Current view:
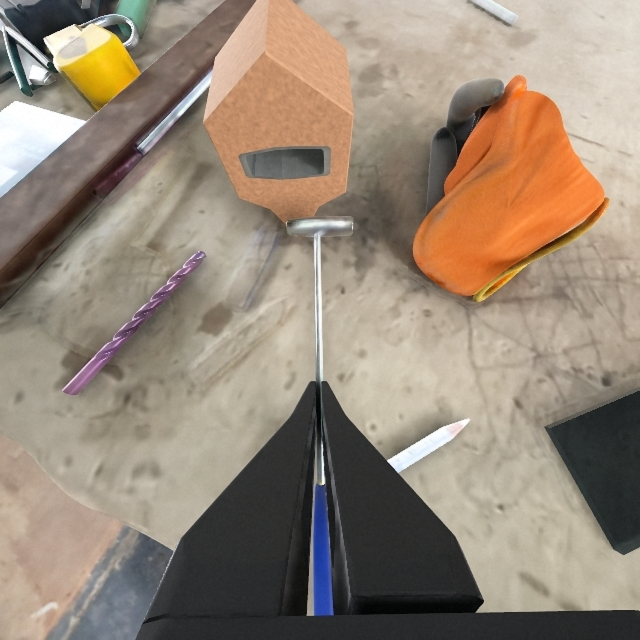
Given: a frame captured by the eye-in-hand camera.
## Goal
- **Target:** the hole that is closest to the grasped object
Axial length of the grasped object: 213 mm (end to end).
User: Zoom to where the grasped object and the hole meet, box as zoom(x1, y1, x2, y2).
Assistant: zoom(90, 120, 460, 490)
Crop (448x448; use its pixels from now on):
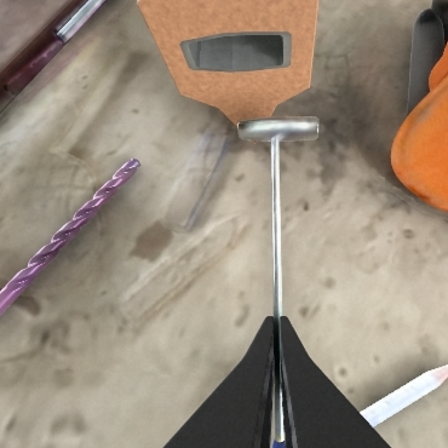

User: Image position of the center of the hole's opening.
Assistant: (237, 53)

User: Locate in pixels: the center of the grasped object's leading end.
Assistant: (278, 118)

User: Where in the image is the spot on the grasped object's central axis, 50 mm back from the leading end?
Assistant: (280, 219)

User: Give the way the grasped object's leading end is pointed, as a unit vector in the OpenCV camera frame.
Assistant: [-0.02, -0.99, 0.14]

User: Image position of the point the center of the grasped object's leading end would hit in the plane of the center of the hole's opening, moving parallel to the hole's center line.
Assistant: (276, 80)

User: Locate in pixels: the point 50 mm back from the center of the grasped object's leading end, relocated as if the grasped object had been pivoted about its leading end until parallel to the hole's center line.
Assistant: (282, 214)

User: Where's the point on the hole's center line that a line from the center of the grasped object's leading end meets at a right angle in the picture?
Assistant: (236, 94)

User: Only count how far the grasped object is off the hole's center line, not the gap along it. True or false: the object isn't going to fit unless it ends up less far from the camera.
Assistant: True

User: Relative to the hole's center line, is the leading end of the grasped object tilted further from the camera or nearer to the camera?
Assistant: Nearer
